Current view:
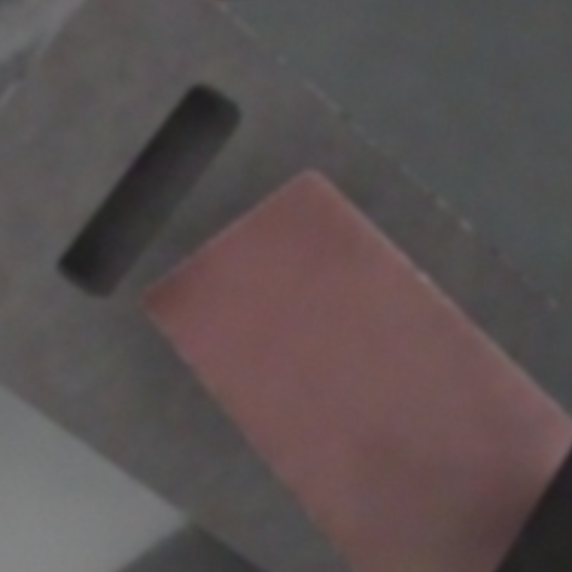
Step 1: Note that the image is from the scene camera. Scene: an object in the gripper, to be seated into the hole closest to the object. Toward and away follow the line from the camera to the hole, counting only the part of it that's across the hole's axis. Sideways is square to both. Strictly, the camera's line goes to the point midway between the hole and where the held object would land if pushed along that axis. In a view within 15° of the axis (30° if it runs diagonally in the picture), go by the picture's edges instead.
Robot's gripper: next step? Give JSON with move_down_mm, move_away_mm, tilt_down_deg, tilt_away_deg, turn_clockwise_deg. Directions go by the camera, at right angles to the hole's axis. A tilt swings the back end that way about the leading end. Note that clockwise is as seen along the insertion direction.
{"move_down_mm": 0.6, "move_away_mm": 0.7, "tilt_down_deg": -10, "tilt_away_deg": -6, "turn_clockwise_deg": -13}
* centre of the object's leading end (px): (226, 237)
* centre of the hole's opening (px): (150, 190)
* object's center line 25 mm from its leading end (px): (321, 342)
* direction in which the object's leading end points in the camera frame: [-0.51, -0.57, 0.65]
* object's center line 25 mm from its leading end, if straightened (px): (329, 308)
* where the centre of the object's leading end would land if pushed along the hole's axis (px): (149, 185)
